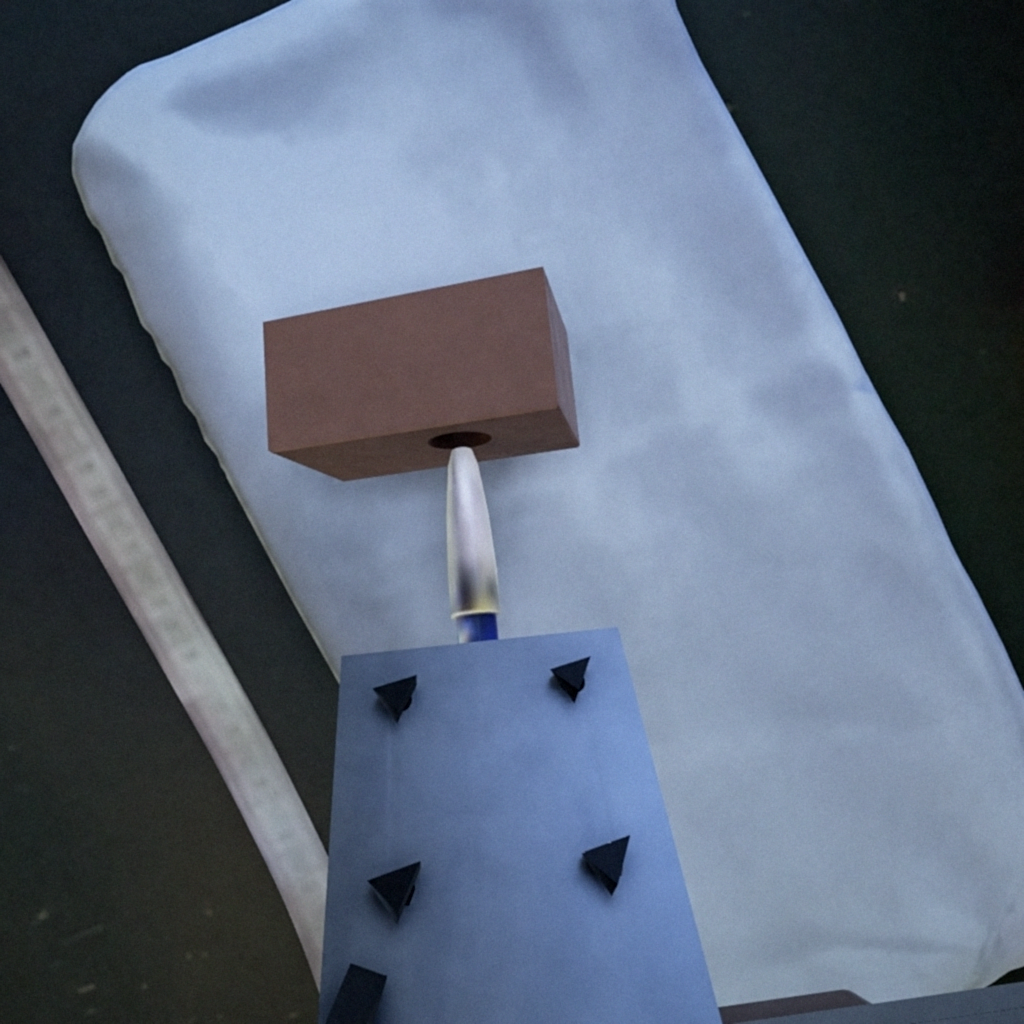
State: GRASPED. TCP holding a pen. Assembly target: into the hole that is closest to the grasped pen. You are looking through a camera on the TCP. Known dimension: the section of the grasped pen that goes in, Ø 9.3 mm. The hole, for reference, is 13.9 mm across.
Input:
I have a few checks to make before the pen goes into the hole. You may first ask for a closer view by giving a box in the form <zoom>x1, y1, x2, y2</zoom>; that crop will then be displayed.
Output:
<zoom>300, 370, 540, 610</zoom>
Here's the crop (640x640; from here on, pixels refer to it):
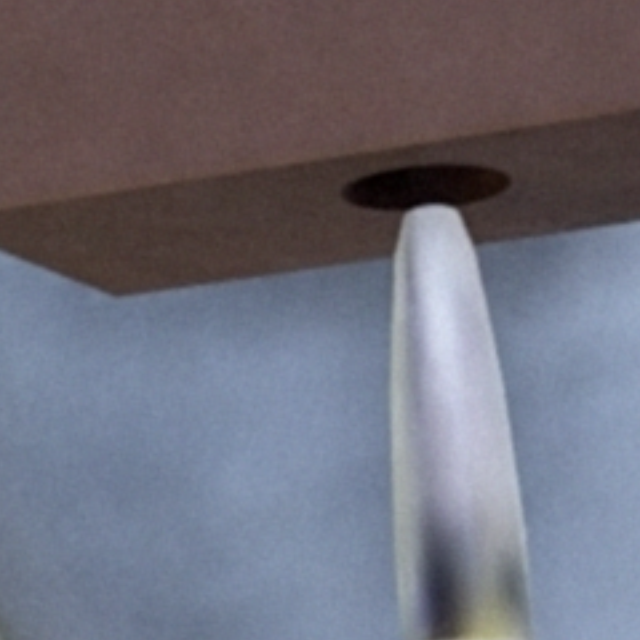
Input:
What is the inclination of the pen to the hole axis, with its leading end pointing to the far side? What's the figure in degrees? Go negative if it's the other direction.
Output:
8
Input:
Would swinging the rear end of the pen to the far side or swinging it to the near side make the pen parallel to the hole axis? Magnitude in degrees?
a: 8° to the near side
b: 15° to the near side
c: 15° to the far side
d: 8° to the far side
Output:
d
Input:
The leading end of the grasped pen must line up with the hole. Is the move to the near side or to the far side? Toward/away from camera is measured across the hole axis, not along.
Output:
far side
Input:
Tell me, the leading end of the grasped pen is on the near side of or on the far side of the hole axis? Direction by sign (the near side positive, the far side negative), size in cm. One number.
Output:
0.2
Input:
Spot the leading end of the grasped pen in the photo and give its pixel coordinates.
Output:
x=430, y=210
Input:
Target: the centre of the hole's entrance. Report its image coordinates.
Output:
x=426, y=188
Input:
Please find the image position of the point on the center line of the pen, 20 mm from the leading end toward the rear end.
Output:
x=451, y=450
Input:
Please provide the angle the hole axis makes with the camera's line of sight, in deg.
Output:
75
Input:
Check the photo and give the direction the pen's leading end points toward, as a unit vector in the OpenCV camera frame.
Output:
[-0.10, -0.95, 0.29]
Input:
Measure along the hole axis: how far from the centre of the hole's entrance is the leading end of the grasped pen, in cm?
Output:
0.2 cm
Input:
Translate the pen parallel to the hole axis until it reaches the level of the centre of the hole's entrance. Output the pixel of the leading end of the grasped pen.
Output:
x=428, y=183
